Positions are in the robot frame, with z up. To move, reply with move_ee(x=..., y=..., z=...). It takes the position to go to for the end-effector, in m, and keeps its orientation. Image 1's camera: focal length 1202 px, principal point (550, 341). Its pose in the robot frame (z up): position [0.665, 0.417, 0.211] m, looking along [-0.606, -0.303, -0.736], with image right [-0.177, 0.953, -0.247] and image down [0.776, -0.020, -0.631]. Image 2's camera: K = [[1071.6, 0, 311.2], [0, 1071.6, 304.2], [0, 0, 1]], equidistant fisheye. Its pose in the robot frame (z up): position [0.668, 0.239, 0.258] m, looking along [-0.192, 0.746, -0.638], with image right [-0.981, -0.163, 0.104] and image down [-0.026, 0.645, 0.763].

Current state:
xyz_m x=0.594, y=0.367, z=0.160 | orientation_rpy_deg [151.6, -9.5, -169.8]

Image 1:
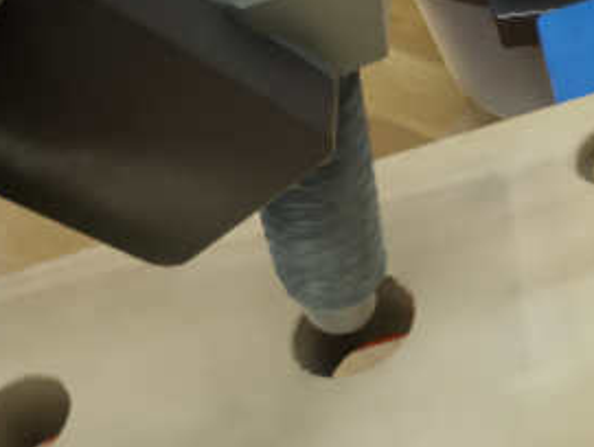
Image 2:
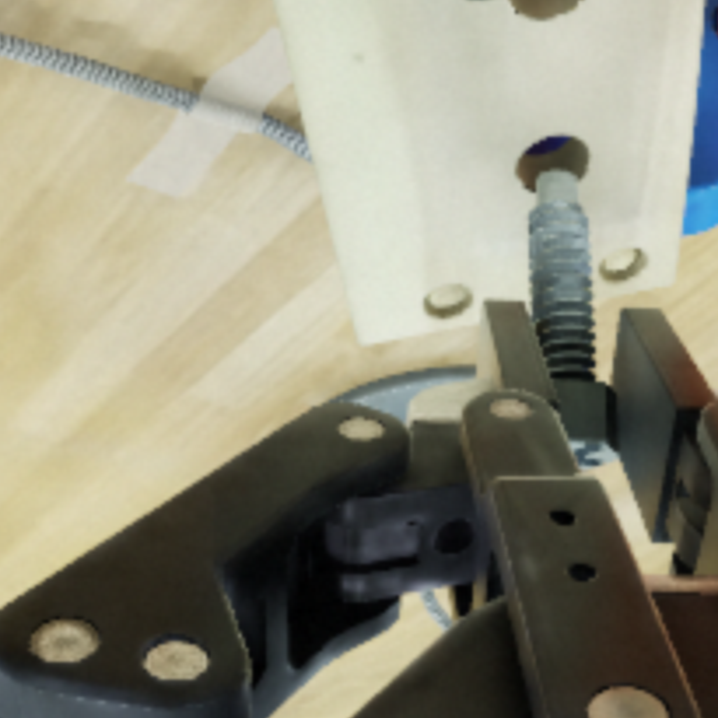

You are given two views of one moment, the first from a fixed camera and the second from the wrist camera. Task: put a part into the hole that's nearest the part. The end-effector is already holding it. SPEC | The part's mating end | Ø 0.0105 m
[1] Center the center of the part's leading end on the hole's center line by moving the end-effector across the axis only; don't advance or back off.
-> move_ee(x=0.594, y=0.367, z=0.160)
